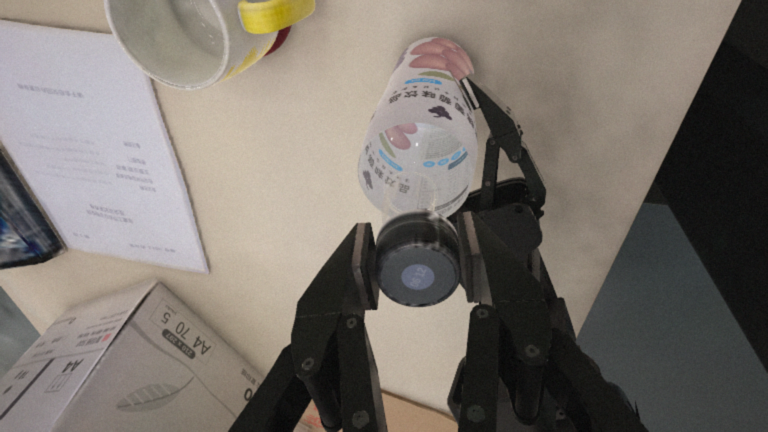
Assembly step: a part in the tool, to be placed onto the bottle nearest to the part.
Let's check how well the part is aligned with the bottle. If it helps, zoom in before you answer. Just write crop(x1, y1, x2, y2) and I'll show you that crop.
crop(320, 50, 600, 330)
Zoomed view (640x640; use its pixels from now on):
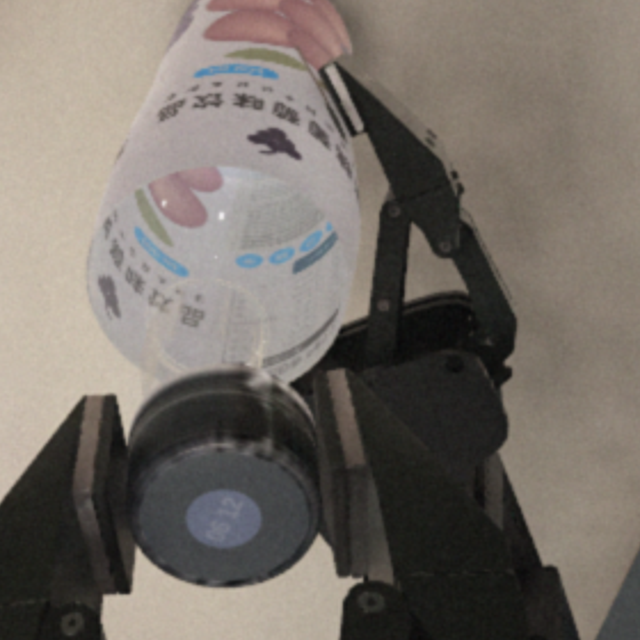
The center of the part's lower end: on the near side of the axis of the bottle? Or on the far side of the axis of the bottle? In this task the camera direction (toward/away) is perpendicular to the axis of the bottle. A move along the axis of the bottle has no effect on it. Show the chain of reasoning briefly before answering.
Leading end at (222,442), bottle at (198,383)
Gap along the axis ≈ 34.9 mm
Pushed straight on, it lands at (240,323)
Its miss has a component of 65.9 px to the near side
Scale that way ≈ 3.89 px/mm
Offset = 65.9 / 3.89 = 16.9 mm
Answer: near side
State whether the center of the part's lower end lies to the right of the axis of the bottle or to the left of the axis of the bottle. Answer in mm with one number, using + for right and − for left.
6.3
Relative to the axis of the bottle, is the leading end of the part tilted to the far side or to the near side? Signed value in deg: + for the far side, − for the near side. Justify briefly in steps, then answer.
If it were straight, the part would be seen about 43° from end-on
It's seen about 35° from end-on
Its tail end leans 43 - 35 = 8° to the near side, so its leading end points to the far side
Answer: 8
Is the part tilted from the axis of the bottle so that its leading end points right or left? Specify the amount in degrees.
6 degrees left
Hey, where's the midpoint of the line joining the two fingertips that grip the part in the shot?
(220,440)
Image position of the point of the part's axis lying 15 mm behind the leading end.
(223,498)
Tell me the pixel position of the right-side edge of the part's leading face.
(315,453)
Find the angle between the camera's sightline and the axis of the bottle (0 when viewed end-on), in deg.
40
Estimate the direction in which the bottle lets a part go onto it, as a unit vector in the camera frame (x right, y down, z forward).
[0.16, -0.62, 0.76]
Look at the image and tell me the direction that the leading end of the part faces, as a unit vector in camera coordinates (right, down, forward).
[0.05, -0.53, 0.85]
